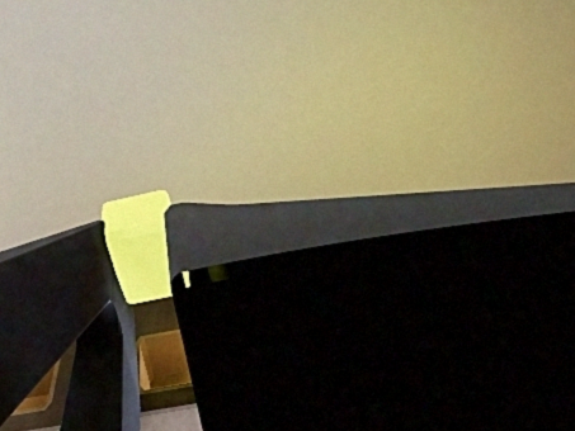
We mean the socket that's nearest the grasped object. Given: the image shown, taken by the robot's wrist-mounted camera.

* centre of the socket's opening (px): (176, 357)
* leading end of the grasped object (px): (157, 280)
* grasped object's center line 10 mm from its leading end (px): (140, 232)
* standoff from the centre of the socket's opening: 11.4 mm
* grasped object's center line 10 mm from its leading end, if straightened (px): (144, 224)
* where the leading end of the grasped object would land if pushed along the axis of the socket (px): (171, 338)
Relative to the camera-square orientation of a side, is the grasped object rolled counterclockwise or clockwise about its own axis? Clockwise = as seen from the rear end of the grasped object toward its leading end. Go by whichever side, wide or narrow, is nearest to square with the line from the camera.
clockwise
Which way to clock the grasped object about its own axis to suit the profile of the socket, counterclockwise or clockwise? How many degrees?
2° counterclockwise
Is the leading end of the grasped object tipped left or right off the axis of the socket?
right
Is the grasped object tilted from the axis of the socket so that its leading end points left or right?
right
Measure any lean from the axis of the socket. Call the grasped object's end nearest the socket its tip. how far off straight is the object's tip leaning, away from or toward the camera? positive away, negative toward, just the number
+9°
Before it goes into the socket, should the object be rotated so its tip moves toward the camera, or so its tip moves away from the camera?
It should be rotated so its tip moves toward the camera.
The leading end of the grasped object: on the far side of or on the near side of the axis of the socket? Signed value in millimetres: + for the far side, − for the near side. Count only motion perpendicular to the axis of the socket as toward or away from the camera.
4.3
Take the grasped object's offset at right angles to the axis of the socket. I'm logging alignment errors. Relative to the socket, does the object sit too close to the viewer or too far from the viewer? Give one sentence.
It sits too far from the viewer.
